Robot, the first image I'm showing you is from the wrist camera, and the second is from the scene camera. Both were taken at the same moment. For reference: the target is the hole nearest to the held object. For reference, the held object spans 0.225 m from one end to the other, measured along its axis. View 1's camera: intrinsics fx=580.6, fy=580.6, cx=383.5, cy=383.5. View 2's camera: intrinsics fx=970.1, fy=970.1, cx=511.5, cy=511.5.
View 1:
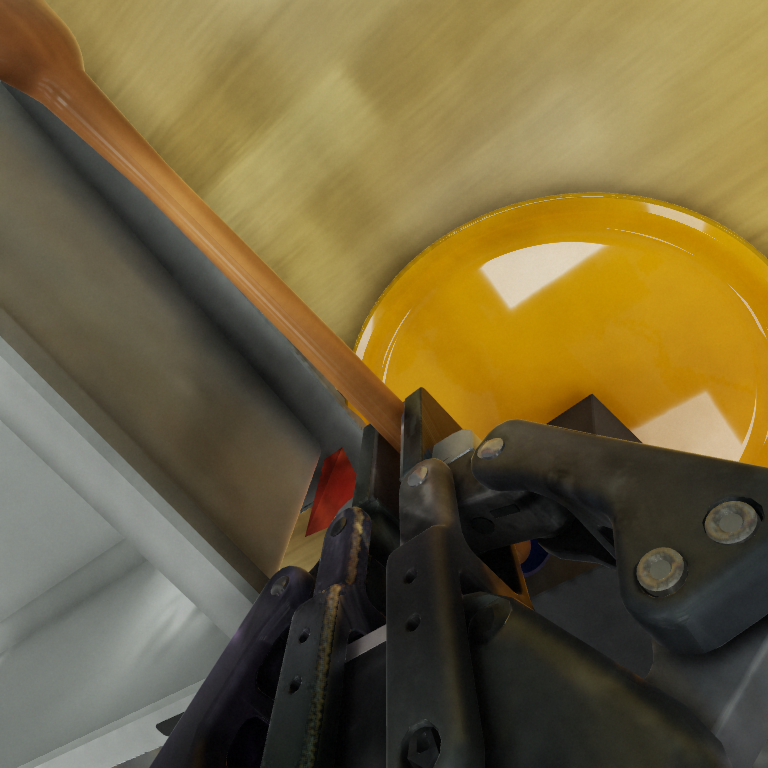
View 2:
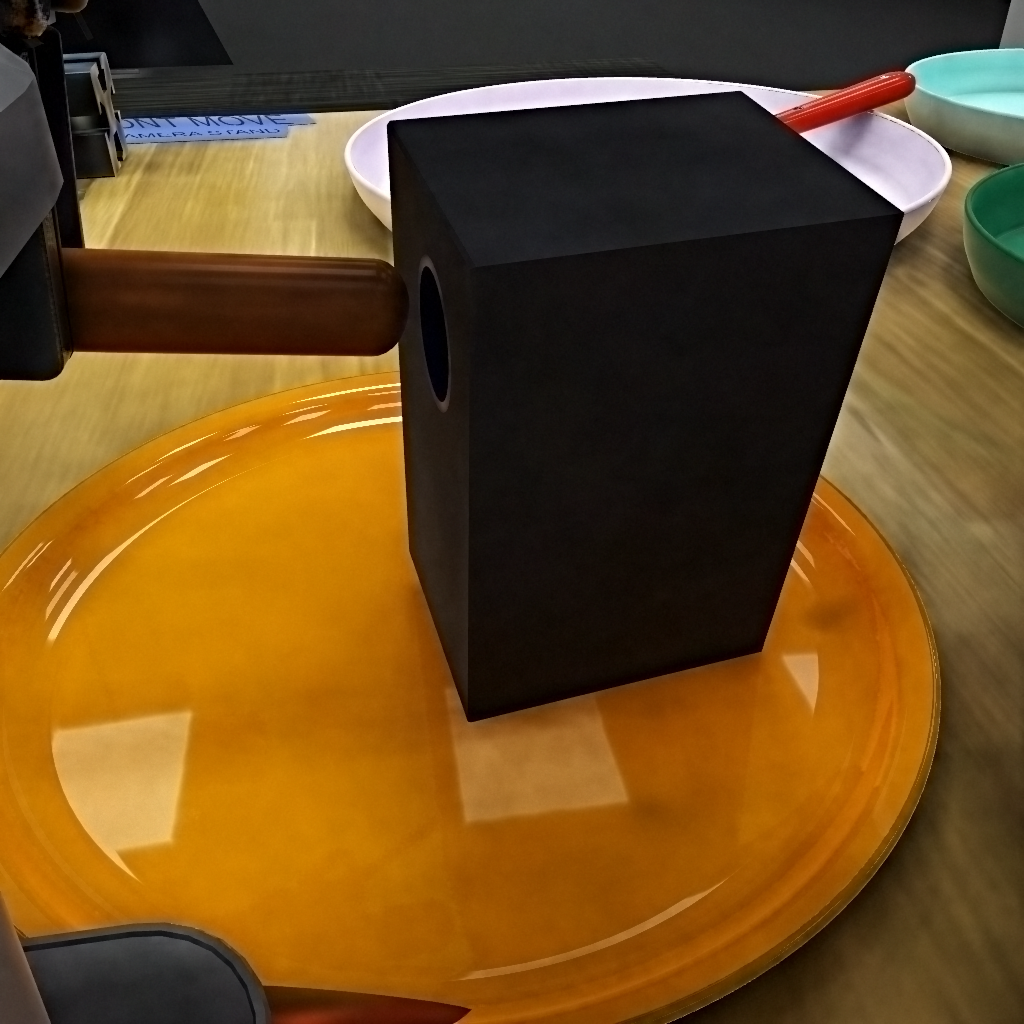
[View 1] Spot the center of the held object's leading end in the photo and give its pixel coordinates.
(523, 553)

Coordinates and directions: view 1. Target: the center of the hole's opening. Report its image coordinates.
(532, 547)

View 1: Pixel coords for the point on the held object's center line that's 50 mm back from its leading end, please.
(421, 451)

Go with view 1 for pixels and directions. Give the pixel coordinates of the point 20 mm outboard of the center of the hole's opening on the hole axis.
(488, 508)

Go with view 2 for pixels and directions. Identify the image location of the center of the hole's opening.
(433, 335)

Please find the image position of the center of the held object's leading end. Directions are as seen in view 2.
(409, 309)

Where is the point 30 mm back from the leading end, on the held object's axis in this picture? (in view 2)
(176, 300)

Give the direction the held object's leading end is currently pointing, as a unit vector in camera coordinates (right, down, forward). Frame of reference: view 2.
[0.98, -0.01, 0.21]

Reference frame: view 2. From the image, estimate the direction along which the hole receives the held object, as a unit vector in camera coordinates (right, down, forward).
[0.95, -0.18, 0.25]

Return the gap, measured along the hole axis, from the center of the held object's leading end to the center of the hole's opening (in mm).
3 mm

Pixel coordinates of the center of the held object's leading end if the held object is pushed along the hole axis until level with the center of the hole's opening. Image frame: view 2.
(433, 305)

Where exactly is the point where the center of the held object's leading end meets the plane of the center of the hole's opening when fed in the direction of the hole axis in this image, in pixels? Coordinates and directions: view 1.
(530, 560)

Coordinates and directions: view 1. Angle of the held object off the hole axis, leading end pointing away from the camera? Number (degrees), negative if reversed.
10

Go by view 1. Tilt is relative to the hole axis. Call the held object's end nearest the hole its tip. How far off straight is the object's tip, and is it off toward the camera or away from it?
10°, away from the camera

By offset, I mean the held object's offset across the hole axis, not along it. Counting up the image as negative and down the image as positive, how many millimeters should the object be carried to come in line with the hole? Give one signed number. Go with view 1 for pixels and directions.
-3 mm

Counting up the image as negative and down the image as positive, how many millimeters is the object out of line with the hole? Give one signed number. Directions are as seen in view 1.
+3 mm

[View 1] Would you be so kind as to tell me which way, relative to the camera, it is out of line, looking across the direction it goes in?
Toward the camera

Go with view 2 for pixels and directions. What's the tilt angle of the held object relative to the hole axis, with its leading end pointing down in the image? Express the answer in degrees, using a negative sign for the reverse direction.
10

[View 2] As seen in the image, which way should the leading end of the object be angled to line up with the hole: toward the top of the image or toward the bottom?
top
